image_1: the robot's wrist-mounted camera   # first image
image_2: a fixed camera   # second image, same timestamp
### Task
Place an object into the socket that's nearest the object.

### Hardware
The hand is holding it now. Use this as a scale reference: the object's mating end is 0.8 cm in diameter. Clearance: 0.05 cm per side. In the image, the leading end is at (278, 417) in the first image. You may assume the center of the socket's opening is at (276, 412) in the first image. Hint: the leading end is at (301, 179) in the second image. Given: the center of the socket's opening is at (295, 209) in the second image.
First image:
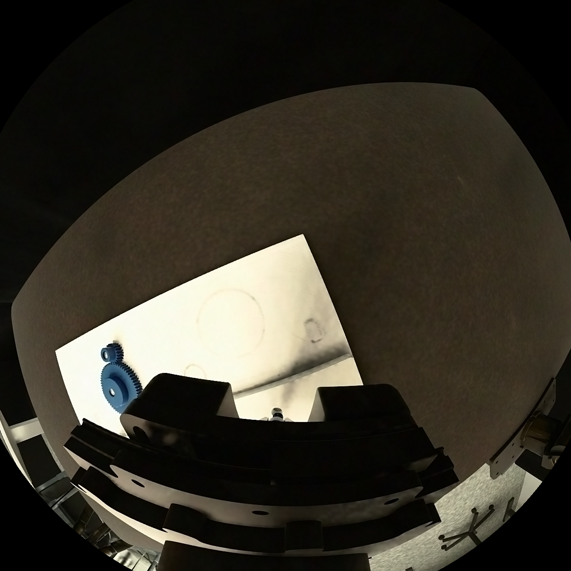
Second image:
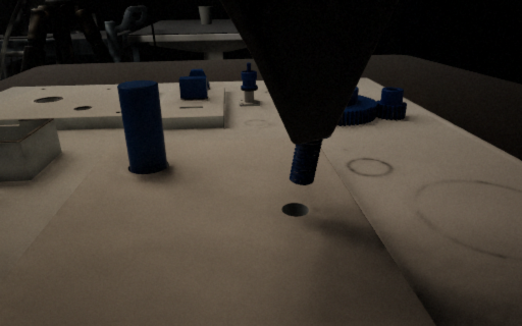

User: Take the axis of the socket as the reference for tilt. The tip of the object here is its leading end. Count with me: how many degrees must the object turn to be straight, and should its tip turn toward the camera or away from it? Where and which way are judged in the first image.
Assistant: 9 degrees, toward the camera.
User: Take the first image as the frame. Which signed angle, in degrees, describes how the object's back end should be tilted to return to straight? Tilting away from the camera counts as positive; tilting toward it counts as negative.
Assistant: +9°
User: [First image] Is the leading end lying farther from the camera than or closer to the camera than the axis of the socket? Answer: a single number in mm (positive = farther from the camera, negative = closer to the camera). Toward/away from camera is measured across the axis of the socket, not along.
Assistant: -2
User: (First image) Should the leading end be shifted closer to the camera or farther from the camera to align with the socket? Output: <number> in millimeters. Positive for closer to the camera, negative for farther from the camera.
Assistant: -2
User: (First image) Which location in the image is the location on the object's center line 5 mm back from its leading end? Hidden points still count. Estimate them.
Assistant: (277, 419)
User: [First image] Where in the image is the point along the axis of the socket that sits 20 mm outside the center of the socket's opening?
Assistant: (274, 423)
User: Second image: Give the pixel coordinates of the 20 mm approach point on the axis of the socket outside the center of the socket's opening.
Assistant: (297, 155)
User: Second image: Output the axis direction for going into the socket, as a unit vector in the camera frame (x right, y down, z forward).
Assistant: [0.01, 0.92, 0.39]
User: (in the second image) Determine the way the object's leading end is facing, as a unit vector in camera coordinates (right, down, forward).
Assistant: [-0.13, 0.89, 0.44]
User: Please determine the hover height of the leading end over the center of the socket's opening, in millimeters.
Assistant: 13 mm
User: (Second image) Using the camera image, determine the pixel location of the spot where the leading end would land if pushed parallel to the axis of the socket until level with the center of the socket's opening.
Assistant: (300, 212)
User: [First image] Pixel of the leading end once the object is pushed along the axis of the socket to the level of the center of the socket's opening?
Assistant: (279, 410)
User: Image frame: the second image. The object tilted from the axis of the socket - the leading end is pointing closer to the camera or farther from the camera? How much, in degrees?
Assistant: farther, 2°
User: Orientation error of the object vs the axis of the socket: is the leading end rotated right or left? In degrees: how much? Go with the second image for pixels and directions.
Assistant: left, 8°
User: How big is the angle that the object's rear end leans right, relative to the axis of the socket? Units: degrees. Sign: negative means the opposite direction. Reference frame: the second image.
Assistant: 8
